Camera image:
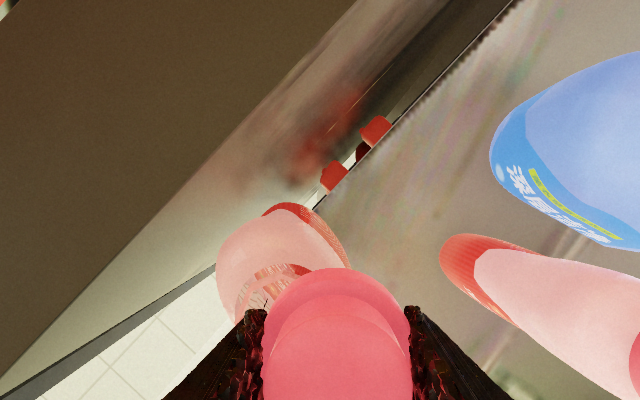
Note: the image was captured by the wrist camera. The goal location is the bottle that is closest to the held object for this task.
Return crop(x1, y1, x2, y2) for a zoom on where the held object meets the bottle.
crop(190, 90, 500, 400)
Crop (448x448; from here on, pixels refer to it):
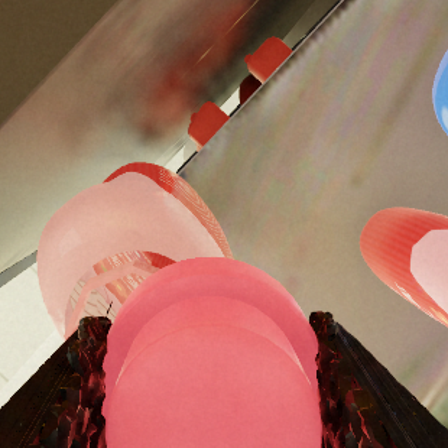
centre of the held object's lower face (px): (210, 361)
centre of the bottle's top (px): (133, 335)
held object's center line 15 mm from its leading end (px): (211, 396)
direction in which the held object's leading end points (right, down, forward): [0.03, 0.01, 1.00]
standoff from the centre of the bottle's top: 26.0 mm
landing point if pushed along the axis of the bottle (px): (206, 317)
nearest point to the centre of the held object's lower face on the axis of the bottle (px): (117, 383)
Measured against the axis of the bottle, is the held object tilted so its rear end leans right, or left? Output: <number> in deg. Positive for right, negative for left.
-1
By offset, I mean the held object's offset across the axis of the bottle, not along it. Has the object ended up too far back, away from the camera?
No
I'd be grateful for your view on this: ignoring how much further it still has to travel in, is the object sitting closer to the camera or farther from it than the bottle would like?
closer
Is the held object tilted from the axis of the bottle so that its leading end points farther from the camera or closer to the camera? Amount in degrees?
1° farther
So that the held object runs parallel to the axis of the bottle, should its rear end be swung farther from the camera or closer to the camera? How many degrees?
1° farther
